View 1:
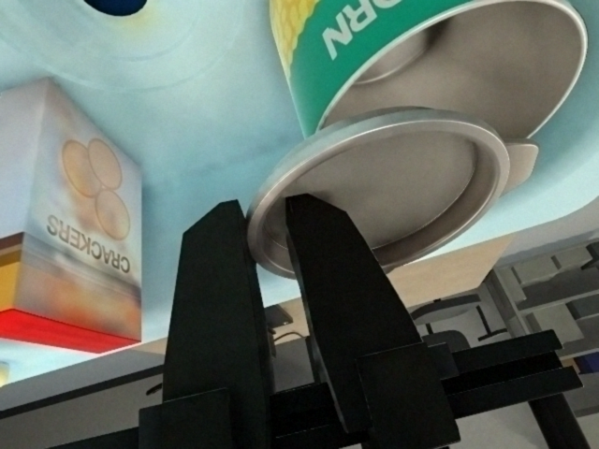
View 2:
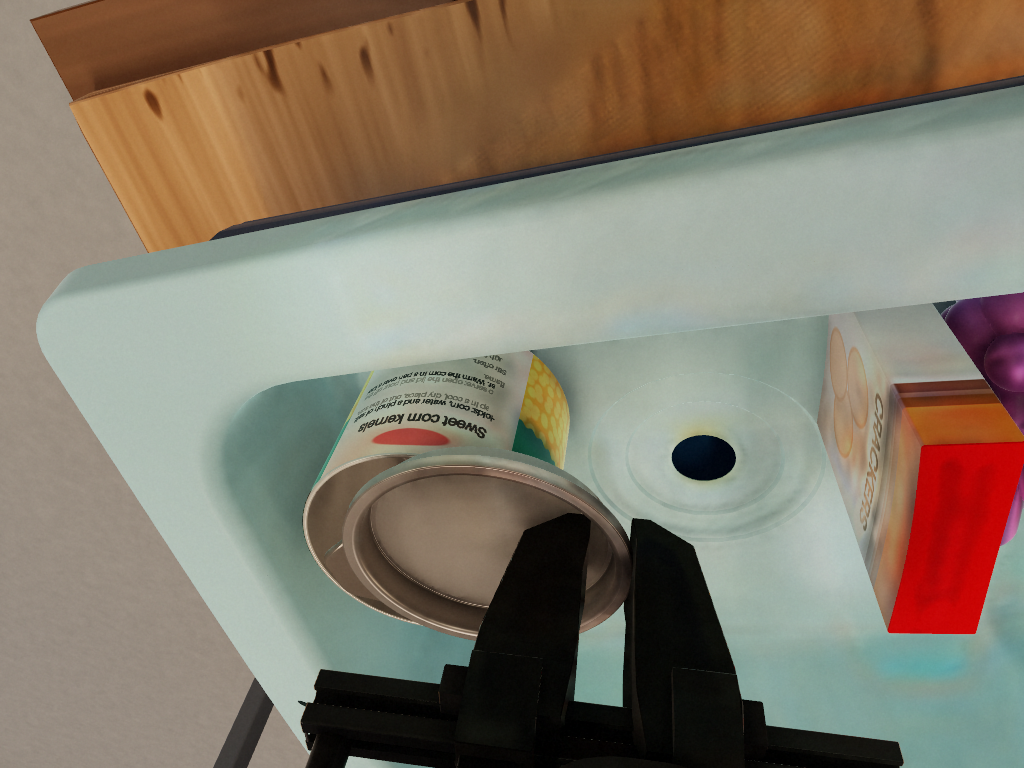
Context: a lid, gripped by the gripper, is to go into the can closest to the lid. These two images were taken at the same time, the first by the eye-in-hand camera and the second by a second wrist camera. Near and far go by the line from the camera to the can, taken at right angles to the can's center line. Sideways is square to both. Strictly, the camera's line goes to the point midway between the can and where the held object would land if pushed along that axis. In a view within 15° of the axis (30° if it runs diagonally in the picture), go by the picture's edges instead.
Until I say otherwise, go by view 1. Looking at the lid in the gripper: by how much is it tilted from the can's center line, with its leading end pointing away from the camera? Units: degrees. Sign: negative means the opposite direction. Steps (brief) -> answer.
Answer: Leading end at (365, 195)
10 mm back along its center line: (377, 227)
If it were straight, that would be at (377, 229)
The difference has a component of 1.5 px towards the camera
At about 1.76 px/mm, that's 1.5 / 1.76 = 0.9 mm
Its rear end leans asin(0.9 / 10) = 5° that way, so its leading end points away from the camera
Final answer: +5
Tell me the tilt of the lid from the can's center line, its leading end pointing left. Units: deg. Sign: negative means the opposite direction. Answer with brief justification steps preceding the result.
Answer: Leading end at (365, 195)
10 mm back along its center line: (377, 227)
If it were straight, that would be at (377, 229)
The difference has a component of 1.0 px right
At about 4.24 px/mm, that's 1.0 / 4.24 = 0.2 mm
Its rear end leans asin(0.2 / 10) = 1° that way, so its leading end points left
Final answer: +1
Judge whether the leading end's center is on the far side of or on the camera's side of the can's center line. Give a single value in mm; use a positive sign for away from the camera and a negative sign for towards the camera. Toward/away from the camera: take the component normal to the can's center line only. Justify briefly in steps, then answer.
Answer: View 1: leading end at (365, 195), can at (439, 131)
View 2: leading end at (491, 532), can at (424, 549)
Let g be the gap along the axis, d the offset away from view 1's camera, and s the offset to the right in view 1
s ≈ -21.4 mm
In view 1 it looks 4.9 mm out along the axis: 0.84 g + 0.54 d + 0.08 s = 4.9
In view 2 it looks -7.7 mm out along the axis: 0.77 g - 0.48 d + 0.42 s = -7.7
Solving: g = 4.7 mm, d = 4.9 mm
Final answer: +4.9
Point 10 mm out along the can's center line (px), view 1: (457, 165)
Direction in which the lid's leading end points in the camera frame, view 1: [-0.20, -0.82, 0.54]
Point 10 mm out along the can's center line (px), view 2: (414, 582)
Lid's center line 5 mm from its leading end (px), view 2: (487, 550)
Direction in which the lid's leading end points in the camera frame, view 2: [0.13, -0.65, 0.75]
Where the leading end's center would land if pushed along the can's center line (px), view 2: (494, 516)
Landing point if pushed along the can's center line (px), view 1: (359, 180)
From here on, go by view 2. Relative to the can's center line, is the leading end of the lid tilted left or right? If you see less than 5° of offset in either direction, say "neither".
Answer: neither
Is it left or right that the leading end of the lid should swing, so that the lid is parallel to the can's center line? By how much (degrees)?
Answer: Right, 2°
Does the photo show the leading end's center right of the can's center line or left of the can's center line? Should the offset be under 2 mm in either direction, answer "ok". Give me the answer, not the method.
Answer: Right
